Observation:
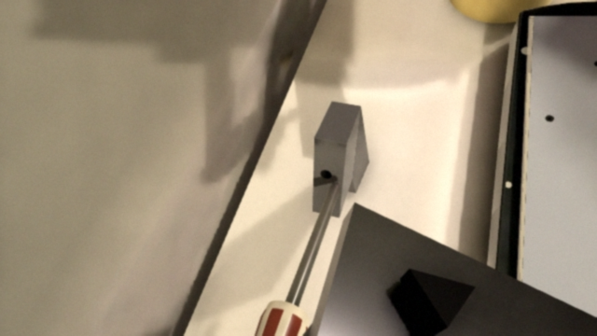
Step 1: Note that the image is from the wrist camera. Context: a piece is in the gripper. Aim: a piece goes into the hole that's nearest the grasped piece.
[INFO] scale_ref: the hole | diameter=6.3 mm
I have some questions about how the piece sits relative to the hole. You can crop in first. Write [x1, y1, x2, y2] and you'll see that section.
[290, 140, 390, 240]
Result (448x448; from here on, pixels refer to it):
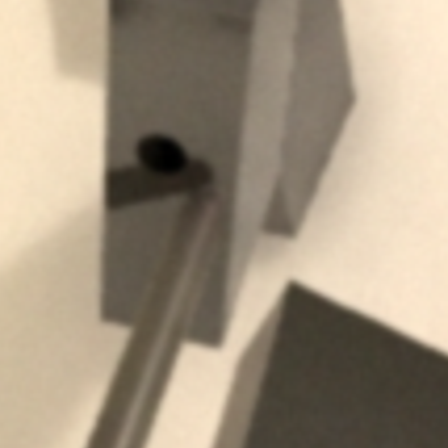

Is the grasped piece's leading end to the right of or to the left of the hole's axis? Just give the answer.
right

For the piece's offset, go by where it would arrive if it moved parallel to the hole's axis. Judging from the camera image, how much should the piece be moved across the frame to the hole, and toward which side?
7.1 mm toward the left

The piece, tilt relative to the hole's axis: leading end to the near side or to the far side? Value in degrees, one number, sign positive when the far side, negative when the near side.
1

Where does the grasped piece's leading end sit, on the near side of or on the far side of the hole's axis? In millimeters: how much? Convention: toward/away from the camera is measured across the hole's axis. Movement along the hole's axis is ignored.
1.8 mm to the near side

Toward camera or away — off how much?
1.8 mm toward the camera.

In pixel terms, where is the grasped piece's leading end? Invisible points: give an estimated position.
(216, 177)

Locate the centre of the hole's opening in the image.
(161, 154)

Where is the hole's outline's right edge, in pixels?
(186, 164)

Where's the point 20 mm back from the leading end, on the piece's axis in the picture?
(171, 294)

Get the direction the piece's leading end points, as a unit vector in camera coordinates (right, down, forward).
[0.32, -0.62, 0.72]

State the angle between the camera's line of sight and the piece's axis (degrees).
43

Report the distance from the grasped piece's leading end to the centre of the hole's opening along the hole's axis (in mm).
2.0

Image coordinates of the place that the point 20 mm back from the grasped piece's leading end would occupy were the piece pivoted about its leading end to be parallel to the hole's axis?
(173, 297)

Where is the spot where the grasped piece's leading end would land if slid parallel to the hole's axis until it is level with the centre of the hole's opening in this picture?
(220, 165)

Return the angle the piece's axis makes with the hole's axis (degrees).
1
